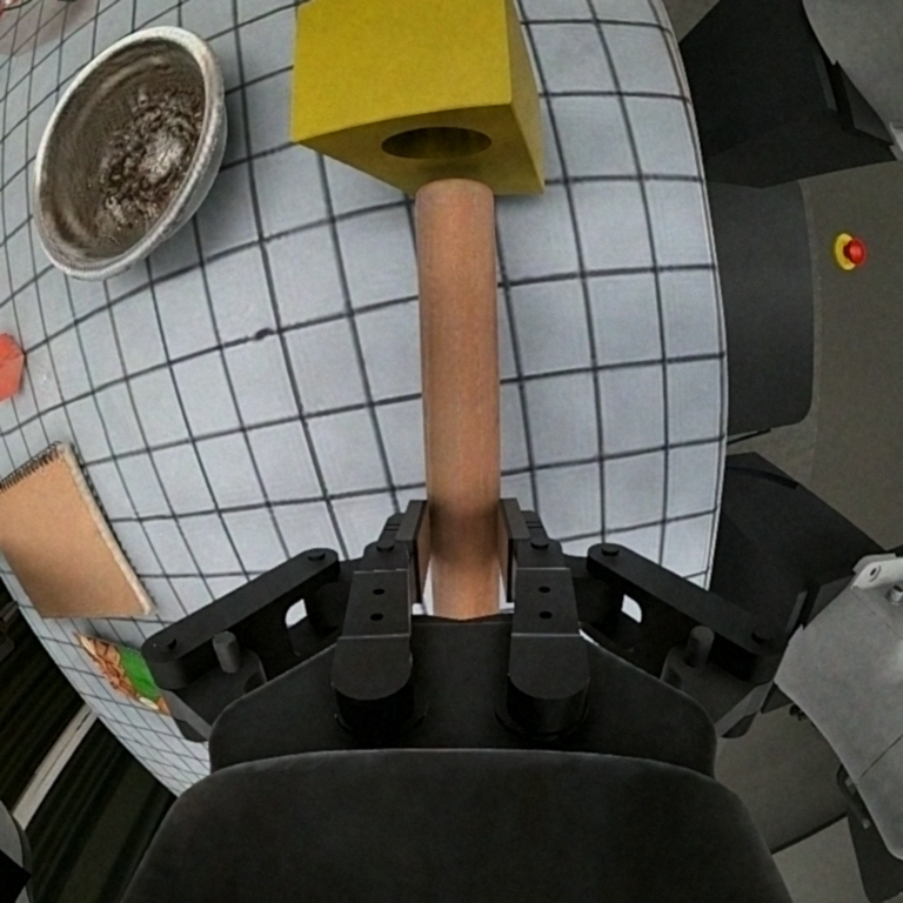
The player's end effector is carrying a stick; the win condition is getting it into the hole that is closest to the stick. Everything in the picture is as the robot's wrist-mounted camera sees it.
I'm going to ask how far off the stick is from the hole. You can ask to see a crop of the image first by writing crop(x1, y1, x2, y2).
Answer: crop(230, 10, 680, 460)
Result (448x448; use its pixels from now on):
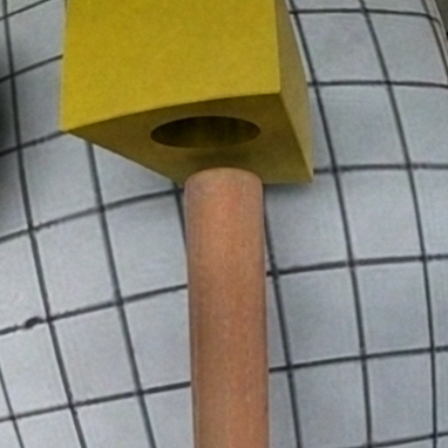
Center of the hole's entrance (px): (205, 133)
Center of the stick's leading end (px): (222, 177)
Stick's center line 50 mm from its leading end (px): (227, 312)
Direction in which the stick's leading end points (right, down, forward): [-0.03, -0.98, -0.22]
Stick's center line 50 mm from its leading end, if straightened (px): (226, 312)

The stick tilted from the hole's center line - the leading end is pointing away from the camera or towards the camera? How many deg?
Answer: Away, 8 deg

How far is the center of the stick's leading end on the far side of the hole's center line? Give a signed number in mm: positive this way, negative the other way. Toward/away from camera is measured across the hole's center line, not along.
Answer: 27
